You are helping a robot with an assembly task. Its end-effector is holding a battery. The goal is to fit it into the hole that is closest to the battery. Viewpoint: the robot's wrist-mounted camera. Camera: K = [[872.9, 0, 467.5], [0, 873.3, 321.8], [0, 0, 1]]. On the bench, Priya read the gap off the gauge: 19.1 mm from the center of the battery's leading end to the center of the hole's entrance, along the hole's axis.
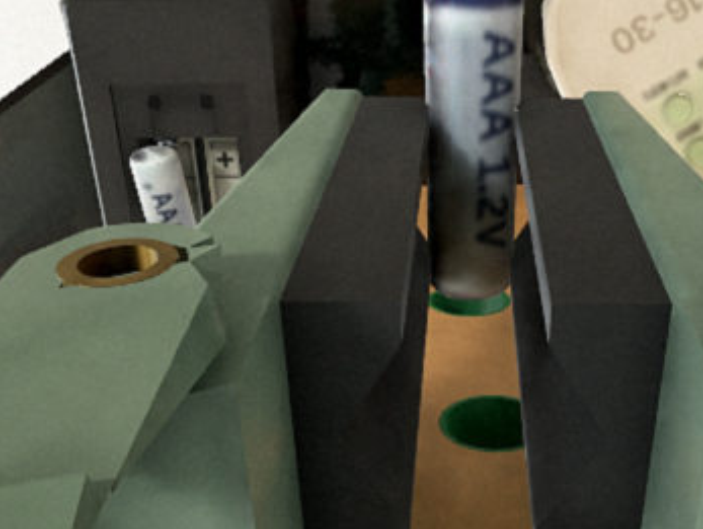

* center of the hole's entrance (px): (494, 422)
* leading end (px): (470, 284)
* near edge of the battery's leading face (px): (469, 304)
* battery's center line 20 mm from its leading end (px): (472, 123)
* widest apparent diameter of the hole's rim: 100 px
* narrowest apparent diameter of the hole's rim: 51 px
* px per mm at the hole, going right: 7.6
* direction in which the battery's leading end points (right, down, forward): [-0.01, 0.87, 0.49]
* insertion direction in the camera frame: [-0.01, 0.91, 0.41]
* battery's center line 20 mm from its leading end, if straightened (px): (471, 119)
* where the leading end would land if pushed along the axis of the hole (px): (469, 419)
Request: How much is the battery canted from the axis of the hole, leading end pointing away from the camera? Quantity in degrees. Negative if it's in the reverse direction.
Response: +5
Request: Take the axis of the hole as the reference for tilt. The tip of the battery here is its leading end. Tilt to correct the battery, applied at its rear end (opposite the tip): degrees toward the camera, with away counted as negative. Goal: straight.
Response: -5°
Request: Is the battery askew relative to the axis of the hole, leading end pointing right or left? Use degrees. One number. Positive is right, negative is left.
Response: 0
